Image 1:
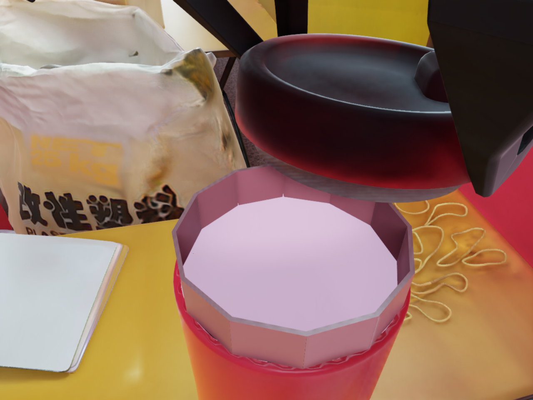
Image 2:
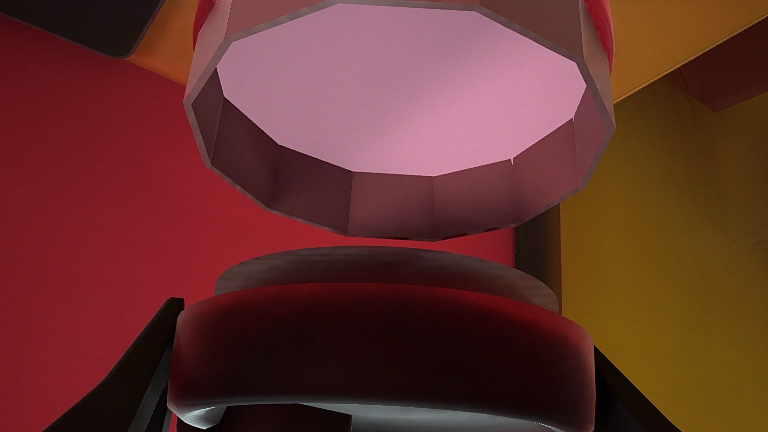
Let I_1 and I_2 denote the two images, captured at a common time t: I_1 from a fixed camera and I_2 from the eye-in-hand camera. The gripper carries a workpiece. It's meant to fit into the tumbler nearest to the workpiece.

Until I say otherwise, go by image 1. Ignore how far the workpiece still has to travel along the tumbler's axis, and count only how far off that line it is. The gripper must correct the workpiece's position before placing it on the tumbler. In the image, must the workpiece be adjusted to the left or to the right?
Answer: To the left

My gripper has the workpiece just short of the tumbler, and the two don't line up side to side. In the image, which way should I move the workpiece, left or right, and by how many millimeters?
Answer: Left, 18 mm

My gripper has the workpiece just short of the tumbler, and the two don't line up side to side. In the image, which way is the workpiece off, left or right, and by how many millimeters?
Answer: Right, 18 mm

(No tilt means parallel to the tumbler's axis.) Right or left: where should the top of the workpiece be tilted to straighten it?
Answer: left

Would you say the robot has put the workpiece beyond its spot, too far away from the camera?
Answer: Yes

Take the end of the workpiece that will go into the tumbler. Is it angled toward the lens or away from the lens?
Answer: Toward the lens
